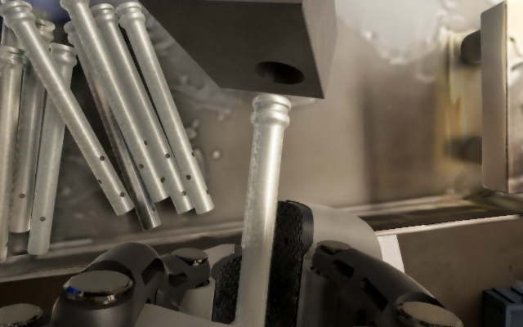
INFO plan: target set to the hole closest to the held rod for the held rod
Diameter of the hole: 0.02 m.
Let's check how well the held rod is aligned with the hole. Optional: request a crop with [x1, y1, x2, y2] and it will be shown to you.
[140, 10, 360, 230]
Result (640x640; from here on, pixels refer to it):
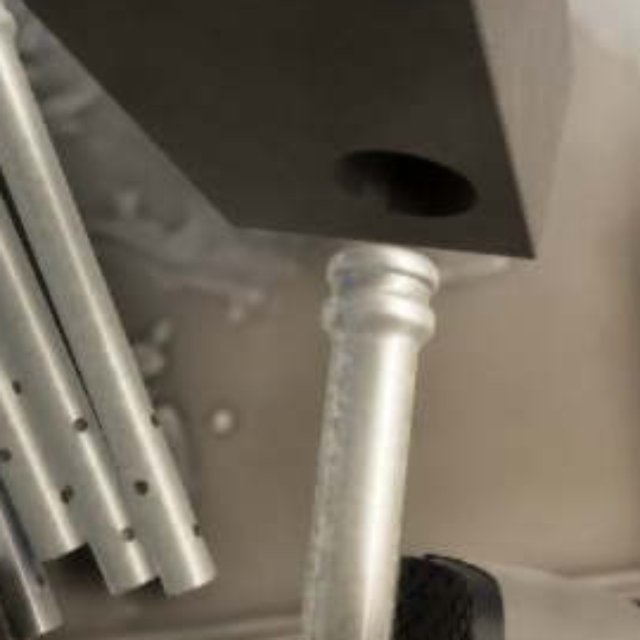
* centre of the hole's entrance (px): [404, 185]
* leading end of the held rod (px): [384, 263]
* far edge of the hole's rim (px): [398, 212]
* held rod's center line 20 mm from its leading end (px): [368, 411]
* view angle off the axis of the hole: 67°
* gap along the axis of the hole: 11 mm
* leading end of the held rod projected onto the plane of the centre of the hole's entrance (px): [401, 183]
